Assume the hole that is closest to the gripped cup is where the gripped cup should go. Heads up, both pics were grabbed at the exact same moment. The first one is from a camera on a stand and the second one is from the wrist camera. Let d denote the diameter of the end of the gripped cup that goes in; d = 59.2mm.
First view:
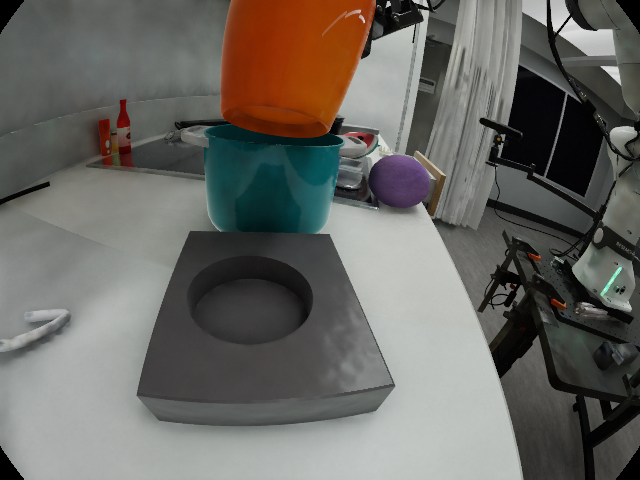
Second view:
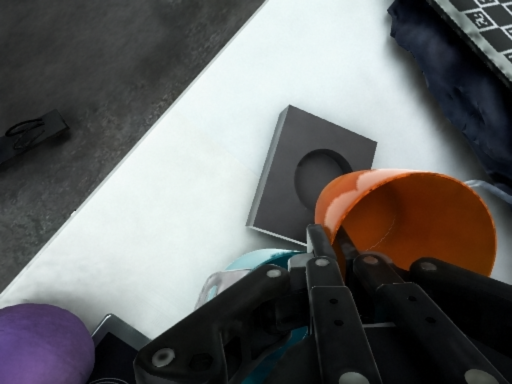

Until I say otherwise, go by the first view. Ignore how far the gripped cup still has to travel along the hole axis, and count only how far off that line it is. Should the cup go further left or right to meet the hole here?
left
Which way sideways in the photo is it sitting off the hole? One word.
right
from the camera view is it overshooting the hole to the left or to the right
to the right
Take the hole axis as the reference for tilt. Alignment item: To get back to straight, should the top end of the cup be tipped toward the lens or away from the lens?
The top end should be tipped 21° toward the lens.
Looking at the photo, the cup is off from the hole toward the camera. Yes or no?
No
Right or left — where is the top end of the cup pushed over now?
It is pushed over to the right.
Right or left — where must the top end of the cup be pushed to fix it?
It must be pushed to the left.
